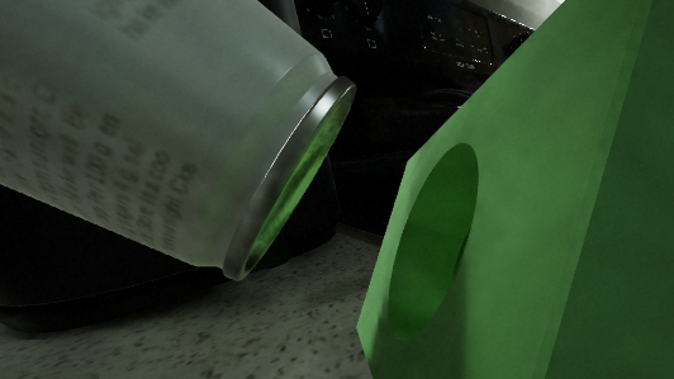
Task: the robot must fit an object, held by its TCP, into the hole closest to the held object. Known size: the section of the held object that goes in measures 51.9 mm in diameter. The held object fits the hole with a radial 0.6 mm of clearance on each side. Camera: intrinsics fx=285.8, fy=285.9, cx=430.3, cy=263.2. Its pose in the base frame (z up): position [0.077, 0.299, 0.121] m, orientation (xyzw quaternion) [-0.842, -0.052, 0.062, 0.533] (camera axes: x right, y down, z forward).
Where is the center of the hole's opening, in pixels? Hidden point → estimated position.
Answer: (422, 240)
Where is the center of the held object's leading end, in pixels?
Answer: (301, 185)
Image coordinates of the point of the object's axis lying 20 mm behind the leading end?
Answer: (208, 129)
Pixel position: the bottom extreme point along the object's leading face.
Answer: (245, 277)
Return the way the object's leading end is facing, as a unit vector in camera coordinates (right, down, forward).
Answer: [0.78, 0.47, 0.40]
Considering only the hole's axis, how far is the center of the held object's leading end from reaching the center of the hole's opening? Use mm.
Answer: 32 mm
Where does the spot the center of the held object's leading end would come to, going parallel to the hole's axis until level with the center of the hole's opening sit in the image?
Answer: (424, 229)
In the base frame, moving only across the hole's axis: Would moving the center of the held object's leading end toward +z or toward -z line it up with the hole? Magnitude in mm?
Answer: 2 mm -z
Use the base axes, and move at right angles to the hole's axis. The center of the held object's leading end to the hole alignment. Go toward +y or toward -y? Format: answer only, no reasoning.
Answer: -y
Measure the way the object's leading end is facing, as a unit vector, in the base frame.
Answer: [0.72, 0.28, -0.64]
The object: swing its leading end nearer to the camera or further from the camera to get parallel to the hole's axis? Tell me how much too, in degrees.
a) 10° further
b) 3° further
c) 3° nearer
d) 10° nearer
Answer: c
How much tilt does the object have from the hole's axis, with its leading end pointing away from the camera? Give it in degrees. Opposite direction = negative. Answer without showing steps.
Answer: 3
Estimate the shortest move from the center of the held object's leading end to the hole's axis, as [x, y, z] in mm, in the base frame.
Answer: [-0.2, -2.5, -2.3]
